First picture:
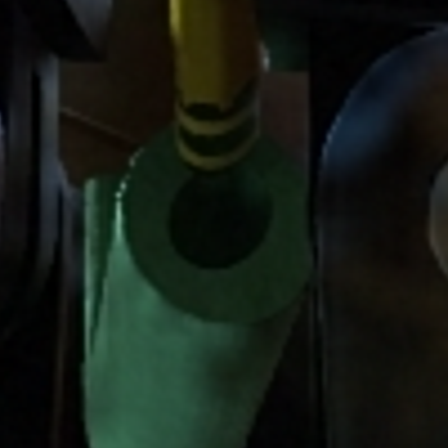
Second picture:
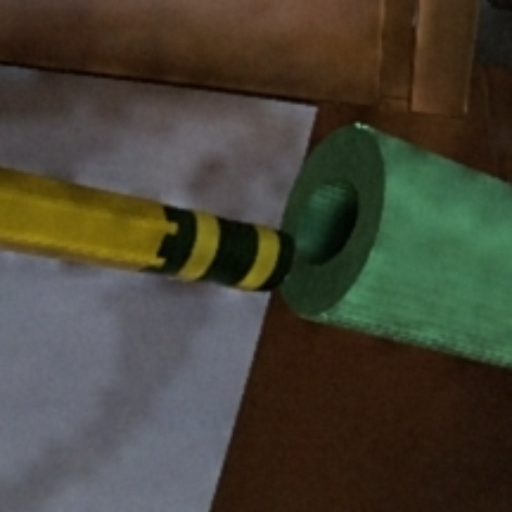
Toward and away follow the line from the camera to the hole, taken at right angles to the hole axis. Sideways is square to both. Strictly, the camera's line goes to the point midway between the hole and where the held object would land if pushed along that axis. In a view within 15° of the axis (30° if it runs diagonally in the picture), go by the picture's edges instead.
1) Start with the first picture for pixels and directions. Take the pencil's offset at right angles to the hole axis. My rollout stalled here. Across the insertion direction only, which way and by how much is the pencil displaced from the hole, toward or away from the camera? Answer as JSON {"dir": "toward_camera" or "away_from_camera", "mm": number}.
{"dir": "away_from_camera", "mm": 5.2}

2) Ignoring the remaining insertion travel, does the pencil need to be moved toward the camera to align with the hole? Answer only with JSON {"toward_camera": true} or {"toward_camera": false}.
{"toward_camera": true}

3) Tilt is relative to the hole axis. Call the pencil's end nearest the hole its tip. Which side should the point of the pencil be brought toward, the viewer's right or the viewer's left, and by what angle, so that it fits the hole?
The viewer's left, 7.7°

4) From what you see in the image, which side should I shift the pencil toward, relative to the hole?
The right

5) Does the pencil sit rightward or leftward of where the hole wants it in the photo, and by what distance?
Leftward, 1.5 mm

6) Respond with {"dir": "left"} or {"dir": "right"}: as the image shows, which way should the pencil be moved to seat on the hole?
{"dir": "right"}
